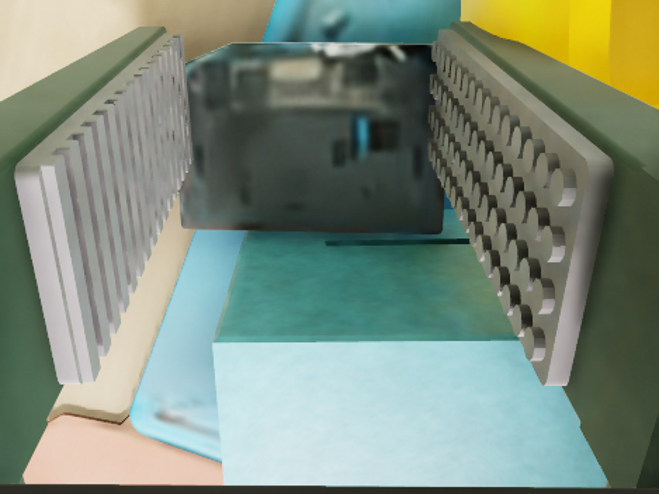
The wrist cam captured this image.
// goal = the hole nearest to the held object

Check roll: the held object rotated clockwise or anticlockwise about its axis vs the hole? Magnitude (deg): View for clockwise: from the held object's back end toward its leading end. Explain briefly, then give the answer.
Across its leading end, its midline runs from (181, 230) to (442, 233)
Matched to the hole, that would run from (178, 233) to (440, 230)
So it's rolled about 6° clockwise
Answer: Clockwise, 6 degrees

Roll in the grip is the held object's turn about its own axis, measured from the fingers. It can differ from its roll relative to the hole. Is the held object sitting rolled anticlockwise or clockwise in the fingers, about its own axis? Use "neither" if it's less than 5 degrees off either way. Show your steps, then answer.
Across its leading end, its midline runs from (181, 230) to (442, 233)
Square in the fingers, that would run from (177, 233) to (440, 229)
So it's rolled about 7° clockwise
Answer: Clockwise

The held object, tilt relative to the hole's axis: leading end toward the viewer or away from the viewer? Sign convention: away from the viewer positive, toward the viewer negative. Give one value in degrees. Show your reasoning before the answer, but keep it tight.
Leading end at (308, 231)
30 mm back along its center line: (306, 60)
If it were straight, that would be at (304, 61)
The difference has a component of 2.9 px away from the viewer
At about 0.91 px/mm, that's 2.9 / 0.91 = 3.2 mm
Its back end leans asin(3.2 / 30) = 6° that way, so its leading end points toward the viewer
Answer: -6

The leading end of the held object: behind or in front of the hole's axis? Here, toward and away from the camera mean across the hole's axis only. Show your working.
Leading end at (308, 231), hole at (465, 241)
Gap along the axis ≈ 0.5 mm
Pushed straight in, it lands at (308, 234)
Its miss has a component of 4.5 px away from the viewer
Scale that way ≈ 1.88 px/mm
Offset = 4.5 / 1.88 = 2.4 mm
Answer: Behind
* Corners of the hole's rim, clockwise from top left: (324, 240), (606, 236), (613, 241), (325, 246)
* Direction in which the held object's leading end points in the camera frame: [0.02, 0.96, 0.29]
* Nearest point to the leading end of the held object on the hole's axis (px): (465, 238)
